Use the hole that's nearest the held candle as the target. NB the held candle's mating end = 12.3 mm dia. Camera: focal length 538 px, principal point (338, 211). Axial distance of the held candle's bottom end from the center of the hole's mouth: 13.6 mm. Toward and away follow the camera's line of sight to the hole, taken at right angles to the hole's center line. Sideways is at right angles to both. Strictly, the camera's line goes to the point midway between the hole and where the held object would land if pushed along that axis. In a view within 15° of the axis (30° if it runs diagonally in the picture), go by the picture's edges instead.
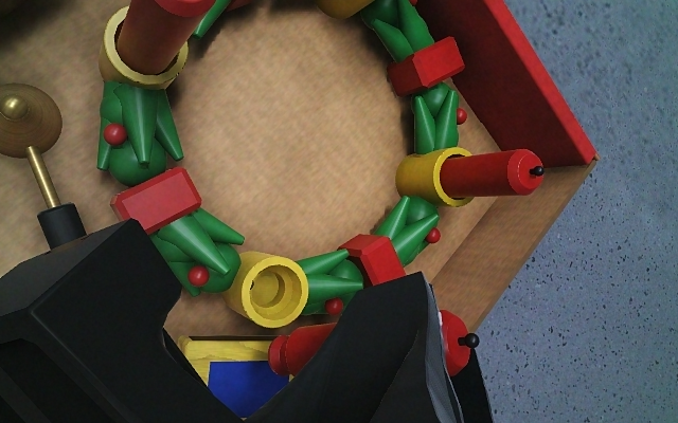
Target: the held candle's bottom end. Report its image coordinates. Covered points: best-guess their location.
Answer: (280, 355)
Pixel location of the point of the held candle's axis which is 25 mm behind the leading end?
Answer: (343, 350)
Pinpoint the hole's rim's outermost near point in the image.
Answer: (253, 279)
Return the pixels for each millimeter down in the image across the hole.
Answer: 3.0
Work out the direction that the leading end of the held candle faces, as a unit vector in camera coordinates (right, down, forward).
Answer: [-0.78, 0.22, 0.59]
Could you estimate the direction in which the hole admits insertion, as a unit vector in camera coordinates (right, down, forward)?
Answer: [-0.46, 0.00, 0.89]
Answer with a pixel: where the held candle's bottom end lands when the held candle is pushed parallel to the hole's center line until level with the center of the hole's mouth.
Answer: (265, 346)
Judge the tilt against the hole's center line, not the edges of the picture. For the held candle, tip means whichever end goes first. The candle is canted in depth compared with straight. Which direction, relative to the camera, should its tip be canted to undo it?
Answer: Away from the camera
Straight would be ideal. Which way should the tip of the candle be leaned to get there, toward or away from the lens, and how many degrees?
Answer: Away from the lens, 16°
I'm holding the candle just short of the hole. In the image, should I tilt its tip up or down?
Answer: Up
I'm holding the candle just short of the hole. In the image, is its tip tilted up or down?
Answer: Down
